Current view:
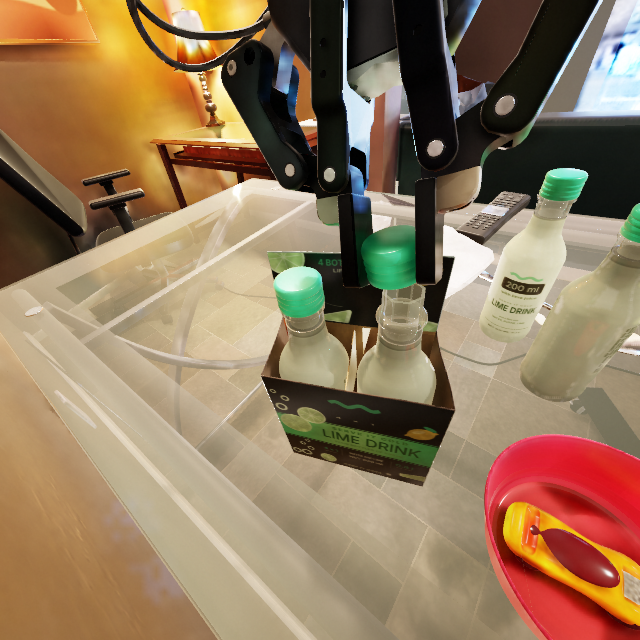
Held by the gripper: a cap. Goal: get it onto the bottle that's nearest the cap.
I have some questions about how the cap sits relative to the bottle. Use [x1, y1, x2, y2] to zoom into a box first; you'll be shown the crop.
[340, 230, 450, 340]
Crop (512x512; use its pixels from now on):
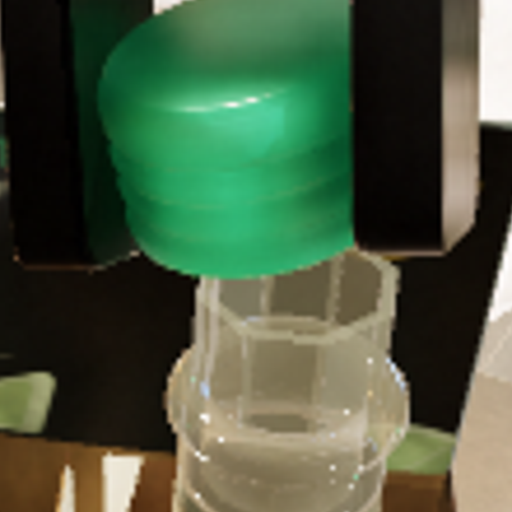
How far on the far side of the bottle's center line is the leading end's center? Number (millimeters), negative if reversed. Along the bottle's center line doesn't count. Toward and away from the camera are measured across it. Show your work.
Leading end at [266, 200], bottle at [296, 282]
Gap along the axis ≈ 12.2 mm
Pushed straight on, it lands at [258, 302]
Its miss has a component of 22.3 px to the near side
Scale that way ≈ 5.95 px/mm
Offset = 22.3 / 5.95 = 3.7 mm
=> -3.7
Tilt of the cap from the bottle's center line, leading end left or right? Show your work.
Leading end at [266, 200]
10 mm back along its center line: [249, 108]
If it were straight, that would be at [273, 106]
The difference has a component of 24.2 px left
At about 11.45 px/mm, that's 24.2 / 11.45 = 2.1 mm
Its tail end leans asin(2.1 / 10) = 12° that way, so its leading end points right
=> Right
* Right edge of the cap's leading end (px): [412, 181]
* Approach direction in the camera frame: [0.11, 0.74, 0.66]
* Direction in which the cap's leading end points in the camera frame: [0.32, 0.73, 0.60]
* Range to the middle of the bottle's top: 14.3 cm
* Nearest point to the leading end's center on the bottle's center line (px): [307, 180]
